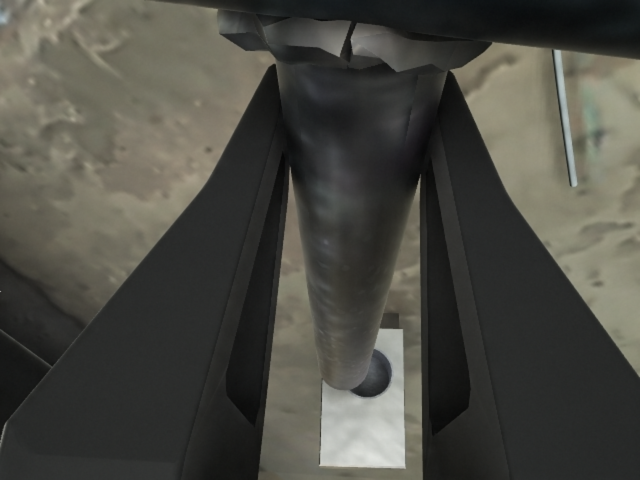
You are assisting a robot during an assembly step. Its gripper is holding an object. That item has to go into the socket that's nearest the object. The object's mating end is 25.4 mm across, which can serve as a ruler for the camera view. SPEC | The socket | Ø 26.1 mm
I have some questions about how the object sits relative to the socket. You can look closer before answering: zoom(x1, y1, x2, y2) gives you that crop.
zoom(260, 280, 440, 460)
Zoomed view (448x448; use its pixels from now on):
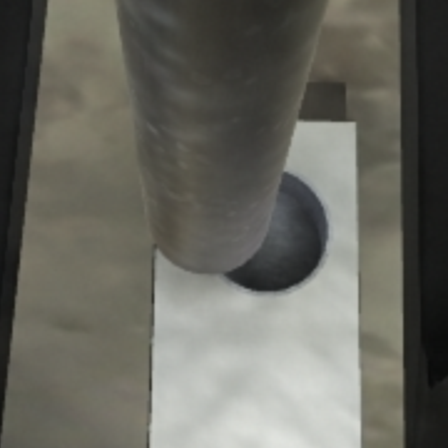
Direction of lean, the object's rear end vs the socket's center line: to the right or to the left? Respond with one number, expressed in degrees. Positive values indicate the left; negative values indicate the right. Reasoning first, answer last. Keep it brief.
Leading end at (207, 212)
50 mm back along its center line: (212, 161)
If it were straight, that would be at (210, 156)
The difference has a component of 2.2 px to the right
At about 5.7 px/mm, that's 2.2 / 5.7 = 0.4 mm
Its rear end leans asin(0.4 / 50) = 0° that way
Answer: 0
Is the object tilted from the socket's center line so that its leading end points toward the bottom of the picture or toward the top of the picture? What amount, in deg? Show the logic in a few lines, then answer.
Leading end at (207, 212)
50 mm back along its center line: (212, 161)
If it were straight, that would be at (210, 156)
The difference has a component of 5.1 px toward the bottom of the picture
At about 5.62 px/mm, that's 5.1 / 5.62 = 0.9 mm
Its rear end leans asin(0.9 / 50) = 1° that way, so its leading end points toward the top of the picture
Answer: up, 1°
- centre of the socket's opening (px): (265, 229)
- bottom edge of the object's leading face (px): (208, 275)
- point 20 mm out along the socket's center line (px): (270, 210)
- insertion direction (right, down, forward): [0.02, 0.37, 0.93]
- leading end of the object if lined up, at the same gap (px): (268, 216)
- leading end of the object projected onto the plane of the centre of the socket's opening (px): (207, 225)
